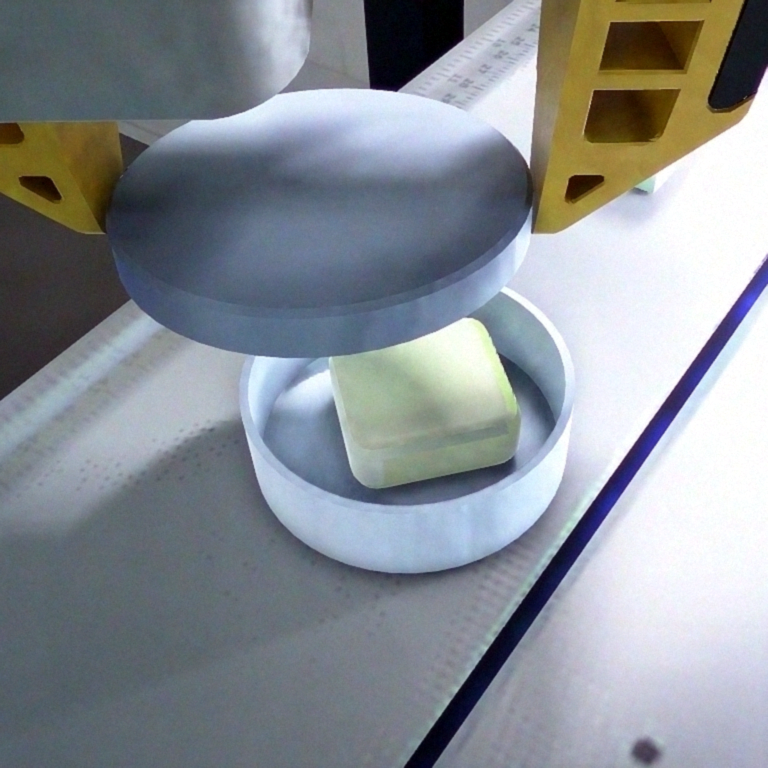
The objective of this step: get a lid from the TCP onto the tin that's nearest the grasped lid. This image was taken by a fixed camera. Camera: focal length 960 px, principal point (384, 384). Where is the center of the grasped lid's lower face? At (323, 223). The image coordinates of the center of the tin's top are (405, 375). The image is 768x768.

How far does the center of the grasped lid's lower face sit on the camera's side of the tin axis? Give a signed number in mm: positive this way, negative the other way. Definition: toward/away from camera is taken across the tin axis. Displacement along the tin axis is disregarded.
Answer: -2
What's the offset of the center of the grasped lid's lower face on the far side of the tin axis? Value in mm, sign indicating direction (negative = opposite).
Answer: 2
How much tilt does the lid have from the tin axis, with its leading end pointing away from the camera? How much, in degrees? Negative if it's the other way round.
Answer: -5
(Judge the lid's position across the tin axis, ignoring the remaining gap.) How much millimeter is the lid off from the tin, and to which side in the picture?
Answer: 12 mm to the left
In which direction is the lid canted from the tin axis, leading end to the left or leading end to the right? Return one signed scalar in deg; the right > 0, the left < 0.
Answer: -1
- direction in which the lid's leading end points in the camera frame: [0.05, 0.74, 0.67]
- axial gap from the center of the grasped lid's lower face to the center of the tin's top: 37 mm
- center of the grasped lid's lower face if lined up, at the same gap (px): (397, 223)
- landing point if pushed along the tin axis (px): (342, 374)
